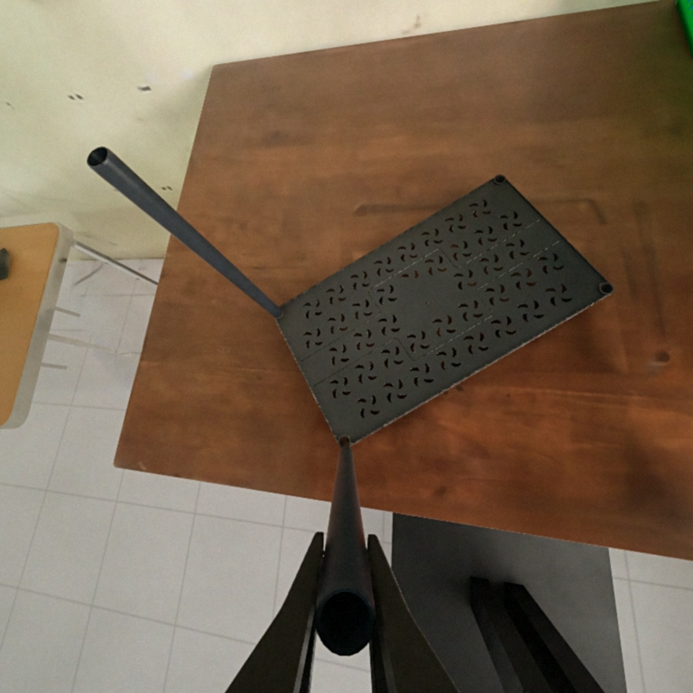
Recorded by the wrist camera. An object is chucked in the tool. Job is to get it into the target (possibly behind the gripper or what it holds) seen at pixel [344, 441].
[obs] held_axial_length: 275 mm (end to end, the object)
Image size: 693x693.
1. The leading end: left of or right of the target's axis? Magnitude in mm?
2.3 mm right
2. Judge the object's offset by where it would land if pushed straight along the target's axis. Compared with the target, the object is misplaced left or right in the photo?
Right
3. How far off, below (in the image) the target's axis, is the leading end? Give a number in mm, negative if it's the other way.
10.2
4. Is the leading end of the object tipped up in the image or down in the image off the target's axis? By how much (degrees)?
1° up
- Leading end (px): [345, 450]
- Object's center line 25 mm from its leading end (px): [345, 454]
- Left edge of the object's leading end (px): [340, 450]
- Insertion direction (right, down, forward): [0.16, 0.23, 0.96]
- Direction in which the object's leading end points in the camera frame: [0.00, 0.21, 0.98]
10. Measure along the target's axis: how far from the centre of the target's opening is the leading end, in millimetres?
Hard to tell when looking along the axis: probably 0 to 18 mm. A side view would settle it.
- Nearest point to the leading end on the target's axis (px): [343, 442]
